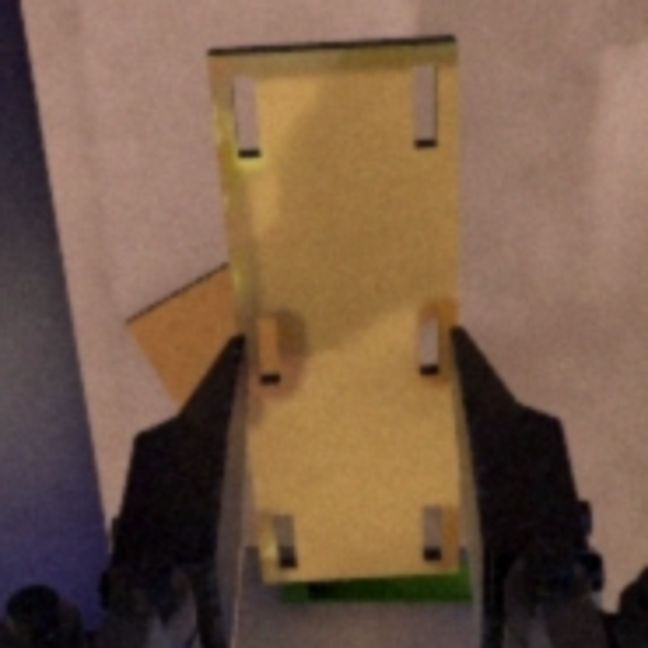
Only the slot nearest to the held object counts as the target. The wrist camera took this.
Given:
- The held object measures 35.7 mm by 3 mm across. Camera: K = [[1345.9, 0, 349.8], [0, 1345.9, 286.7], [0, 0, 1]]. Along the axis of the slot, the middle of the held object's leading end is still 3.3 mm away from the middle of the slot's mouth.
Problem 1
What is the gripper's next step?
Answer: Swing the held object's tail end 14.5° closer to the camera, pivoting on its leading end. Twist it 4.0° clockwise, as seen from its tail end. Move the held object 9 mm right. Then guide it straight in.

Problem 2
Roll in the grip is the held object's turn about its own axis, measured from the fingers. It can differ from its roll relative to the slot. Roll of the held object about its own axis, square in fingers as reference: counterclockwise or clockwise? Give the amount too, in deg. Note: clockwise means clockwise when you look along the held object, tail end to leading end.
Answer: 1.6° counterclockwise
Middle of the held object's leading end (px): (360,572)
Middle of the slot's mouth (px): (412,582)
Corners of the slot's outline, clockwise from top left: (304,564), (519,565), (522,600), (302,599)
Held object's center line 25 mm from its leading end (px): (355,466)
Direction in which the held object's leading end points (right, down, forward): [0.04, 0.84, 0.54]
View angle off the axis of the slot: 30.6°
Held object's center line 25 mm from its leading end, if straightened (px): (357,494)
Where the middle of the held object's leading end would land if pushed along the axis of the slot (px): (361,581)
